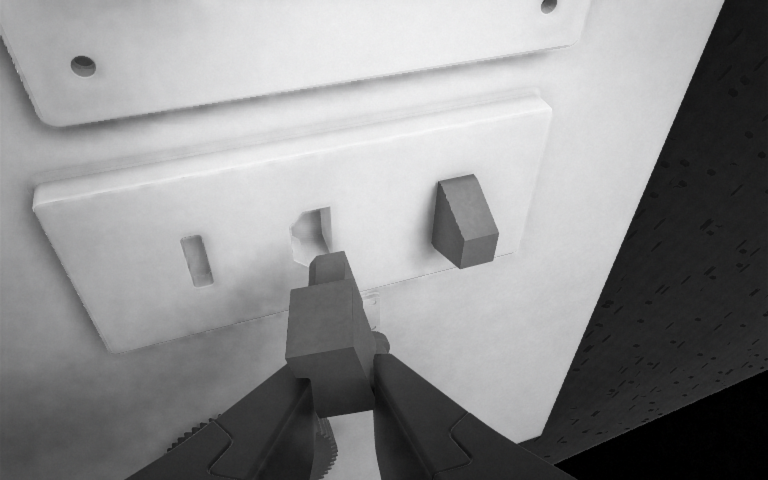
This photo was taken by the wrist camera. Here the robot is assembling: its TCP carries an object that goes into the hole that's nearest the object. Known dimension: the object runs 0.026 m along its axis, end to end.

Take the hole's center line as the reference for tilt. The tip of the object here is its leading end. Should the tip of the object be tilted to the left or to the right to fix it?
The tip should be tilted to the left.
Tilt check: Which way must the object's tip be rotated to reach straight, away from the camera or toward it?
The tip must be rotated 4° toward the camera.
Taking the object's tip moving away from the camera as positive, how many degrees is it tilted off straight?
4°
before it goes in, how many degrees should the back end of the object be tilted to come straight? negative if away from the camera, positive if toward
-4°
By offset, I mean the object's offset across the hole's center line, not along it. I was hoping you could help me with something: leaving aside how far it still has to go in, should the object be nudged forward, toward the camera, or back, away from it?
back
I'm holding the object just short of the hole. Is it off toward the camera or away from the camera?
It's off toward the camera.
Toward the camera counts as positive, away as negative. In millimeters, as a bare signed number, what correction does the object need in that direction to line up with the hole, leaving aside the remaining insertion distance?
-6
